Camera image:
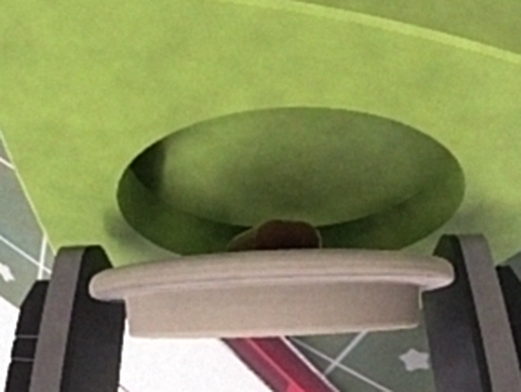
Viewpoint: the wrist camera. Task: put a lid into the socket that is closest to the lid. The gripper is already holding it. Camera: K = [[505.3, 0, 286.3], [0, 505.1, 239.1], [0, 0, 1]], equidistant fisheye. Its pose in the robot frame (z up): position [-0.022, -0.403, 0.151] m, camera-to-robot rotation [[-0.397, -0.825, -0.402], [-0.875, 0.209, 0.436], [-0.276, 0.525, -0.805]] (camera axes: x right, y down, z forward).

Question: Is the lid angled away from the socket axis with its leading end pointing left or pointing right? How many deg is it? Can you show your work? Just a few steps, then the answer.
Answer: Leading end at (269, 228)
10 mm back along its center line: (272, 286)
If it were straight, that would be at (270, 284)
The difference has a component of 1.0 px right
At about 5.98 px/mm, that's 1.0 / 5.98 = 0.2 mm
Its back end leans asin(0.2 / 10) = 1° that way, so its leading end points left
Final answer: left, 1 degree
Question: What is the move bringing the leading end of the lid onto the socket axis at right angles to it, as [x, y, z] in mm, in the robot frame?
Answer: [-3.6, -2.1, -2.8]
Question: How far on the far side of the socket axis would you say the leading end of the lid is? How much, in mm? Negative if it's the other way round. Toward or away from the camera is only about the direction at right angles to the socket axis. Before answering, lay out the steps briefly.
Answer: Leading end at (269, 228), socket at (292, 213)
Gap along the axis ≈ 4.3 mm
Pushed straight in, it lands at (269, 206)
Its miss has a component of 7.3 px to the near side
Scale that way ≈ 2.45 px/mm
Offset = 7.3 / 2.45 = 3.0 mm
Final answer: -3.0
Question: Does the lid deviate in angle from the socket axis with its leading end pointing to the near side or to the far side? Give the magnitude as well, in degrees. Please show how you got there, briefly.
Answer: If it were straight, the lid would be seen about 66° from end-on
It's seen about 78° from end-on
Its back end leans 78 - 66 = 12° to the far side, so its leading end points to the near side
Final answer: near side, 12 degrees
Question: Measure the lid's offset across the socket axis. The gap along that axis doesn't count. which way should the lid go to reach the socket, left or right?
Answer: right
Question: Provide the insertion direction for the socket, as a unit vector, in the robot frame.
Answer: [0.62, 0.00, -0.79]
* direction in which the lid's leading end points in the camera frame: [-0.04, -0.98, 0.18]
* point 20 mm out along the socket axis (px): (295, 321)
